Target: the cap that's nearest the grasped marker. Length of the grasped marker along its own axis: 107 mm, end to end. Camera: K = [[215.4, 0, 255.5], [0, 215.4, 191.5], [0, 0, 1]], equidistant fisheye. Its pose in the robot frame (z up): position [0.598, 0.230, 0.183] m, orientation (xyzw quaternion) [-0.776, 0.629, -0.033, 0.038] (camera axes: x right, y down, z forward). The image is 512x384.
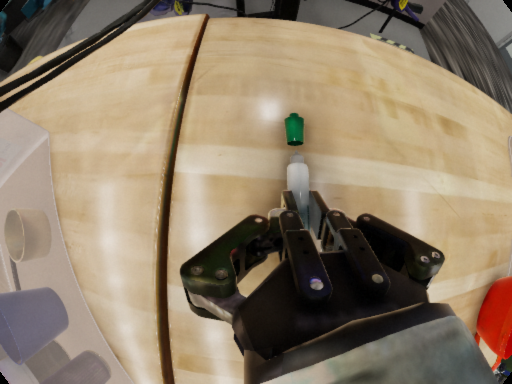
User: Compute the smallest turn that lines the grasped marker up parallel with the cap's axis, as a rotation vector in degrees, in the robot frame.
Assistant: [2, -11, 0]
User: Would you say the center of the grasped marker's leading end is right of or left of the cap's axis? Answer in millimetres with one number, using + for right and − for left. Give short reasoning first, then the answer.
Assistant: Leading end at [296, 150], cap at [295, 143]
Gap along the axis ≈ 5.7 mm
Pushed straight in, it lands at [296, 144]
Its miss has a component of 0.7 px right
Scale that way ≈ 1.16 px/mm
Offset = 0.7 / 1.16 = 0.6 mm
=> +0.6
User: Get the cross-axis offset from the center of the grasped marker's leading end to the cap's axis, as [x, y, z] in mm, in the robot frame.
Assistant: [-0.2, 1.0, 2.2]
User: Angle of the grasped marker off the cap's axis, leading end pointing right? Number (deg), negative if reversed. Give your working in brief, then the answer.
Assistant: Leading end at [296, 150]
50 mm back along its center line: [299, 207]
If it were straight, that would be at [297, 208]
The difference has a component of 2.1 px right
At about 1.24 px/mm, that's 2.1 / 1.24 = 1.7 mm
Its rear end leans asin(1.7 / 50) = 2° that way, so its leading end points left
=> -2
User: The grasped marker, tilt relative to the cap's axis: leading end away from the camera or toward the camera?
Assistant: Away
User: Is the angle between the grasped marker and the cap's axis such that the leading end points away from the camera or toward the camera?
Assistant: Away
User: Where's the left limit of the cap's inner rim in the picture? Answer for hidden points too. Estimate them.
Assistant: [287, 143]
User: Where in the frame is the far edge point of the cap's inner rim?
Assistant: [295, 145]
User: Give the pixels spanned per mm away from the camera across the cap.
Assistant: 0.4
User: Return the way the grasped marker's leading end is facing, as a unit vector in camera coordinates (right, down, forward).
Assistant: [0.01, -0.96, 0.29]
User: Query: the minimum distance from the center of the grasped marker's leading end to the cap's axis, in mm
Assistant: 2.4 mm
